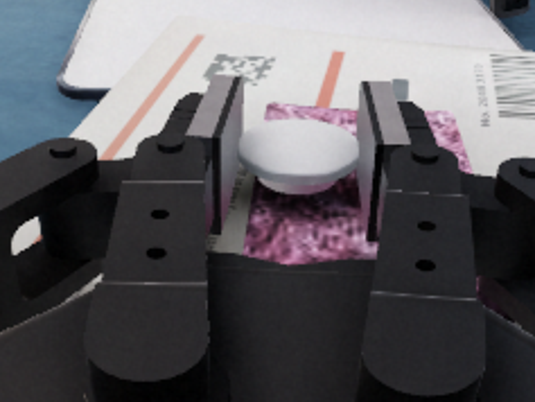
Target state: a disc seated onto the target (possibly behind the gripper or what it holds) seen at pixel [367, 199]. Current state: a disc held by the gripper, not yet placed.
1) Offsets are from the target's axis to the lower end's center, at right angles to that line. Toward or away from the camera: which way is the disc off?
Away from the camera

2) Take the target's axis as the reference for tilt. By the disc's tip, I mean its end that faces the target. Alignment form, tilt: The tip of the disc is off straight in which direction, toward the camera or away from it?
The tip is off straight by 8° toward the camera.

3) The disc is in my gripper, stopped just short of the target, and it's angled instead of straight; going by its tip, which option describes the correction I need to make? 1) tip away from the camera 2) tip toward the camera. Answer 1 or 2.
1

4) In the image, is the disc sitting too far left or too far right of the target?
Left

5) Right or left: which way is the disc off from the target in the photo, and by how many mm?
Left, 17 mm
